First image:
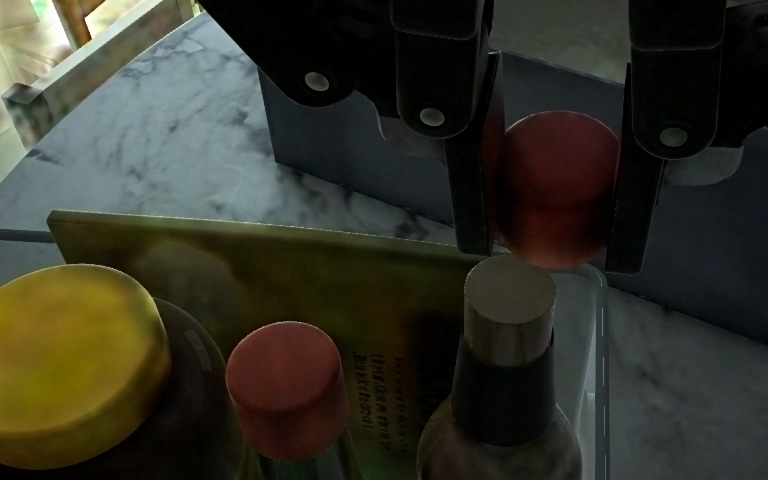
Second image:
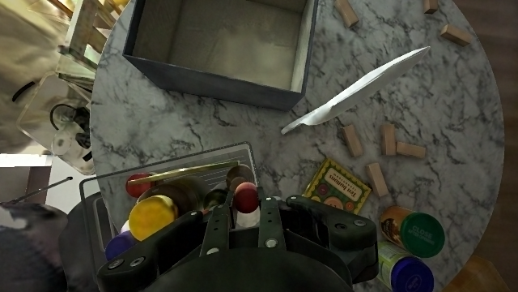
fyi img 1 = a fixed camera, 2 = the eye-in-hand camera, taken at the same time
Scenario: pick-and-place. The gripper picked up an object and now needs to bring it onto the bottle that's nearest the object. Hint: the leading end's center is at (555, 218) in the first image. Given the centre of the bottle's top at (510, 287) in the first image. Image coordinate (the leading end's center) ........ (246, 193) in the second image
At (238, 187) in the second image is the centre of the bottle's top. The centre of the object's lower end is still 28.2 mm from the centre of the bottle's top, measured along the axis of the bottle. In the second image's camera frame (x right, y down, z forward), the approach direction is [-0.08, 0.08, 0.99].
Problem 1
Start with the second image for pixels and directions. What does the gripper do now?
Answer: Tilt the object's tail end 9° toward the top of the picture, pivoting on its leading end. Move the object 0.93 cm to the left and 0.22 cm toward the top of the picture. Then push it straight on.
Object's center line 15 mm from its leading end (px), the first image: (559, 172)
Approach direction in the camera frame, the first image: [0.06, 0.68, 0.73]
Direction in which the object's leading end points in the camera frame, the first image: [0.11, 0.57, 0.82]
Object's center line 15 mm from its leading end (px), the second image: (247, 199)
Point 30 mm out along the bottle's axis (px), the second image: (237, 192)
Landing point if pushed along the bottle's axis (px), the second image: (246, 189)
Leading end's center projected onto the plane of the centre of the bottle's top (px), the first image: (547, 304)
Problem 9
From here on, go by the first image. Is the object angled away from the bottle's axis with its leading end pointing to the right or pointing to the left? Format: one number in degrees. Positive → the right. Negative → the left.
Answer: 1
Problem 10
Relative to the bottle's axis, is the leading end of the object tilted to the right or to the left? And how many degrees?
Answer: Right, 1°
